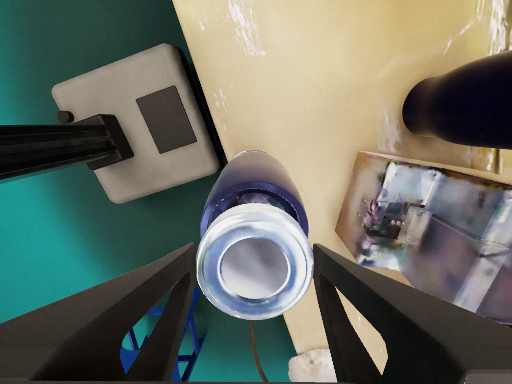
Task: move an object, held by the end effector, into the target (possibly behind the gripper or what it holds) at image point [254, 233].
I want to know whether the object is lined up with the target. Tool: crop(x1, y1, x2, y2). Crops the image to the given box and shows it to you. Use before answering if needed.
crop(150, 160, 350, 360)
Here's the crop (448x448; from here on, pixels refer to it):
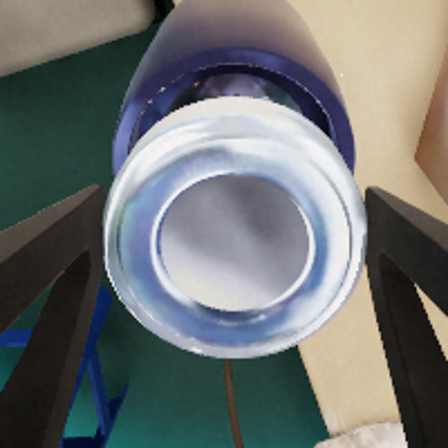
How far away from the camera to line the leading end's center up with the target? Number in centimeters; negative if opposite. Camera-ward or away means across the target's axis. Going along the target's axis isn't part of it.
-0.1
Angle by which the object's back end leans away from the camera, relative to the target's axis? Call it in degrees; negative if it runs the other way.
-6.1
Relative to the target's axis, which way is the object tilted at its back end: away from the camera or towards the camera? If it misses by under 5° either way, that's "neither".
towards
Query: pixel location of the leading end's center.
(235, 213)
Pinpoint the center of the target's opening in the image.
(234, 165)
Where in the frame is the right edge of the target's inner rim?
(340, 165)
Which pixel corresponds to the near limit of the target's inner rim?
(234, 63)
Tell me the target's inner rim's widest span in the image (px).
211 px
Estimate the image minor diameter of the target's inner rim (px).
188 px
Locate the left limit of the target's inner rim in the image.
(128, 165)
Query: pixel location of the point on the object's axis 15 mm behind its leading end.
(234, 246)
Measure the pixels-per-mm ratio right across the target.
3.4
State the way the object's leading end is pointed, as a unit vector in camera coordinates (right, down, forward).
[0.00, -0.20, 0.98]
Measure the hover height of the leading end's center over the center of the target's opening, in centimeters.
2.4 cm
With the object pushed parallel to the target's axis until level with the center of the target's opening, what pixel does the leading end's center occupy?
(235, 167)
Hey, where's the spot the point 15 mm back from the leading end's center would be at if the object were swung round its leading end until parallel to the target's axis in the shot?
(235, 252)
